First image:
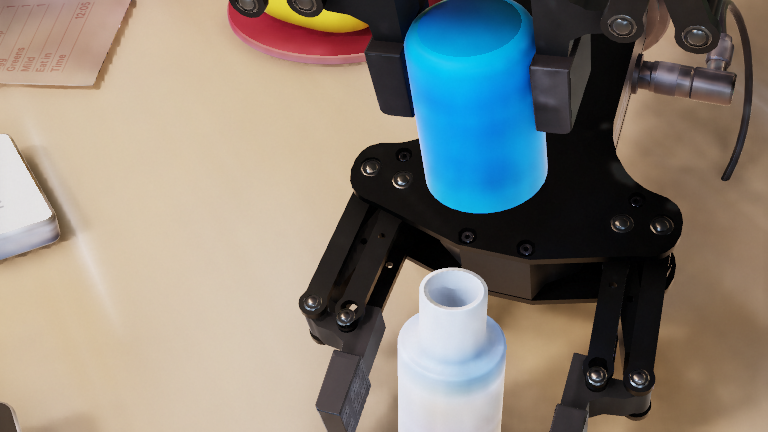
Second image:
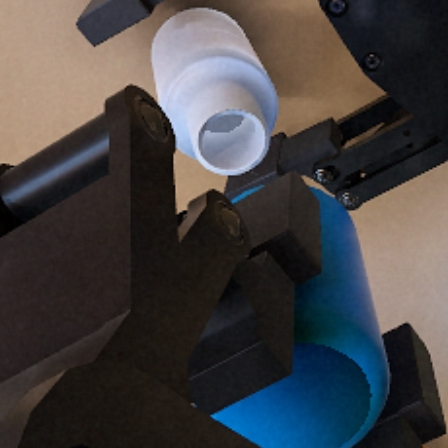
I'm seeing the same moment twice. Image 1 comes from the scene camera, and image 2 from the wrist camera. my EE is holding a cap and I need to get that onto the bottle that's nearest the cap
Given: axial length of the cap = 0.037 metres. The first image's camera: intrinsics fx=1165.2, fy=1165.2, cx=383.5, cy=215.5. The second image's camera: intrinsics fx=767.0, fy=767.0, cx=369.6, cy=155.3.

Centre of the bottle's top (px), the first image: [453, 289]
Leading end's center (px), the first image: [486, 170]
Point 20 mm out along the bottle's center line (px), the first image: [455, 222]
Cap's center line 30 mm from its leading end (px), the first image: [472, 56]
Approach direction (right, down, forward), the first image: [0.01, 0.79, 0.62]
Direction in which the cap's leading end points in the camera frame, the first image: [0.15, 0.71, 0.69]
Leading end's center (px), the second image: [283, 249]
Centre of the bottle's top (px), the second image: [231, 140]
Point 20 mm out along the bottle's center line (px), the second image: [247, 183]
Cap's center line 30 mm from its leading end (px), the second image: [291, 366]
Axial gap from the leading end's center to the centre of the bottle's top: 35.7 mm
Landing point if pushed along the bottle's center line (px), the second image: [249, 161]
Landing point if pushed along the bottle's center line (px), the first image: [479, 295]
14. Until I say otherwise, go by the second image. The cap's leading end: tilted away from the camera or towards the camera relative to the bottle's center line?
Away
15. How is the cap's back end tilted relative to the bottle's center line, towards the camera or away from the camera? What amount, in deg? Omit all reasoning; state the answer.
Towards, 3 degrees
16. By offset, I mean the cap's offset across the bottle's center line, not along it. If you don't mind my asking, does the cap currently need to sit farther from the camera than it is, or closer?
closer
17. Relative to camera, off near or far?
Far
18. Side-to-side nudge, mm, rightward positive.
-1.9 mm
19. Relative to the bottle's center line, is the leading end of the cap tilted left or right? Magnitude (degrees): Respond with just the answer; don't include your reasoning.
Right, 9 degrees
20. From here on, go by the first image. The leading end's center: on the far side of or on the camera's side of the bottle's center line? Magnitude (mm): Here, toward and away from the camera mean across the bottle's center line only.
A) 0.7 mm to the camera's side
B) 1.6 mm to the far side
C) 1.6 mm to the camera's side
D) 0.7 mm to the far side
C
